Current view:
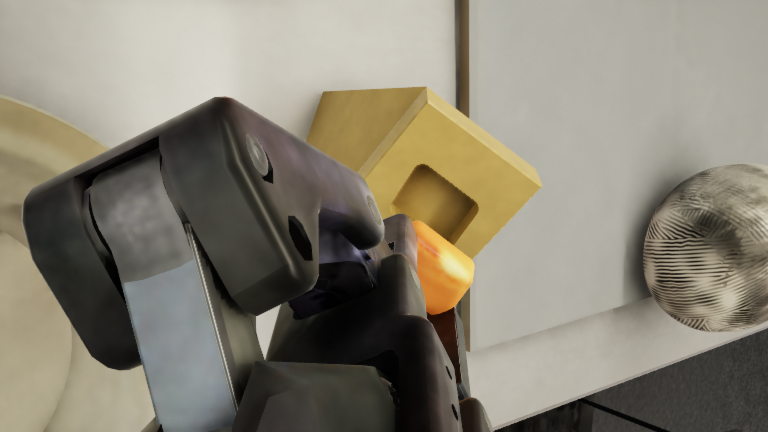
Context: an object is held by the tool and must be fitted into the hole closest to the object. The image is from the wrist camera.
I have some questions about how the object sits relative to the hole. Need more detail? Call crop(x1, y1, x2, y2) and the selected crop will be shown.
crop(320, 70, 540, 290)
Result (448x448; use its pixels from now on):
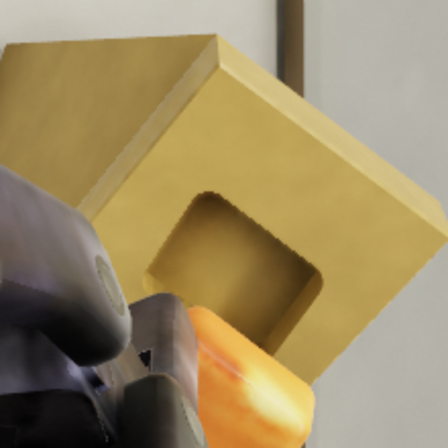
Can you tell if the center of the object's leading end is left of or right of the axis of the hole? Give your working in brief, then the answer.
Leading end at (226, 384), hole at (233, 281)
Gap along the axis ≈ 32.6 mm
Pushed straight in, it lands at (219, 275)
Its miss has a component of 13.5 px left
Scale that way ≈ 6.6 px/mm
Offset = 13.5 / 6.6 = 2.0 mm
So: Left
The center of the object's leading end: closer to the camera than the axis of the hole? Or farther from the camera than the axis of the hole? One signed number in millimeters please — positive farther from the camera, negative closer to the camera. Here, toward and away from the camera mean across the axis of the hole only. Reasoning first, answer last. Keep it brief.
Leading end at (226, 384), hole at (233, 281)
Gap along the axis ≈ 32.6 mm
Pushed straight in, it lands at (219, 275)
Its miss has a component of 6.6 px closer to the camera
Scale that way ≈ 5.91 px/mm
Offset = 6.6 / 5.91 = 1.1 mm
So: -1.1
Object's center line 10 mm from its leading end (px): (222, 422)
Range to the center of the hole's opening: 22.0 cm
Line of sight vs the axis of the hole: 26°
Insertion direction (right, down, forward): [0.03, -0.45, 0.89]
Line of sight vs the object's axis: 29°
